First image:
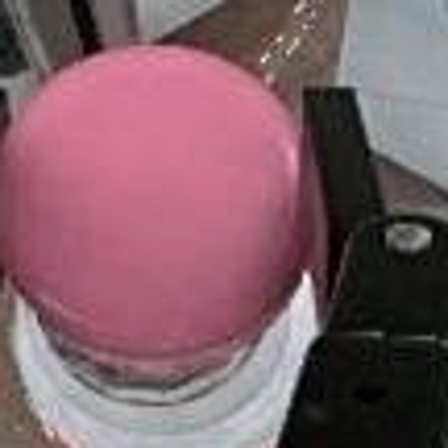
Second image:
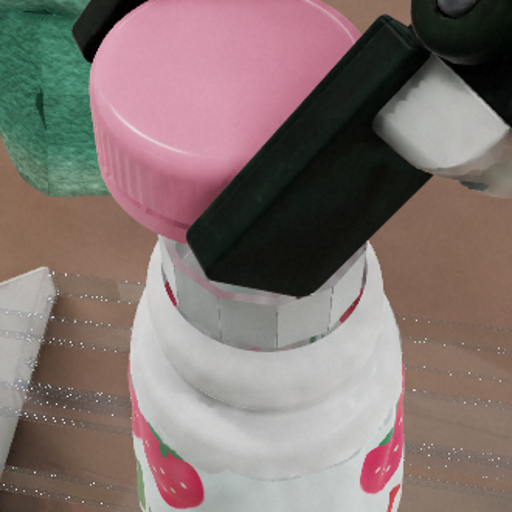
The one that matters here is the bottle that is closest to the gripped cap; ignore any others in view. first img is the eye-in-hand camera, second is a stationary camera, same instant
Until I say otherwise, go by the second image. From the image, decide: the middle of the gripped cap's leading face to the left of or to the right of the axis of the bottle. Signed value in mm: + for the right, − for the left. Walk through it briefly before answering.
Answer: Bottom at (230, 141), bottle at (261, 213)
Gap along the axis ≈ 16.9 mm
Pushed straight on, it lands at (233, 208)
Its miss has a component of 28.6 px to the left
Scale that way ≈ 6.18 px/mm
Offset = 28.6 / 6.18 = 4.6 mm
Final answer: -4.6

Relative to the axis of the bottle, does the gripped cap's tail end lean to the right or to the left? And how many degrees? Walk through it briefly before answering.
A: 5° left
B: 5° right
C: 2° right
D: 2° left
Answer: Bottom at (230, 141)
10 mm back along its center line: (230, 94)
If it were straight, that would be at (228, 95)
The difference has a component of 2.5 px to the right
At about 7.1 px/mm, that's 2.5 / 7.1 = 0.4 mm
Its tail end leans asin(0.4 / 10) = 2° that way, so its bottom points to the left
Final answer: C

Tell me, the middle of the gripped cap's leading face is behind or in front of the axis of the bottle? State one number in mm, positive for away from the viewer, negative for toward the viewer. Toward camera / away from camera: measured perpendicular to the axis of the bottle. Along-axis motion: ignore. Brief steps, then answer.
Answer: The second image: bottom at (230, 141), bottle at (261, 213)
The first image: bottom at (158, 222), bottle at (146, 276)
Let g be the gap along the axis, d the offset away from the second image's camera, and s the offset to the right in the second image
s ≈ -4.6 mm
In the second image it looks 10.8 mm out along the axis: 0.59 g + 0.81 d + 0.02 s = 10.8
In the first image it looks 6.2 mm out along the axis: 0.22 g - 0.7 d - 0.68 s = 6.2
Solving: g = 17.1 mm, d = 1.0 mm
Final answer: 1.0

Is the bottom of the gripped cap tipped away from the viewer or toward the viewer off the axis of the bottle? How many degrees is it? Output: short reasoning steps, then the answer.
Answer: If it were straight, the gripped cap would be seen about 41° from end-on
It's seen about 42° from end-on
Its tail end leans 42 - 41 = 1° away from the viewer, so its bottom points toward the viewer
Final answer: Toward, 1°
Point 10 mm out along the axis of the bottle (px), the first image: (140, 261)
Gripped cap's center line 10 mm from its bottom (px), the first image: (153, 205)
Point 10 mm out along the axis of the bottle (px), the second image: (261, 175)
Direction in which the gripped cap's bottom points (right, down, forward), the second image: [0.09, 0.68, 0.73]
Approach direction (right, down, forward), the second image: [0.13, 0.66, 0.74]
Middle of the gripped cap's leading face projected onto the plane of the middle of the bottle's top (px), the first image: (166, 251)

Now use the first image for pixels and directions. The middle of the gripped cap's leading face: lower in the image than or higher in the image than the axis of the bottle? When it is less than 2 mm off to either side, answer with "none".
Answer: Higher

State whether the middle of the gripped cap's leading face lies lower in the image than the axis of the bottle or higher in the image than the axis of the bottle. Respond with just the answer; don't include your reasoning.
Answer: Higher
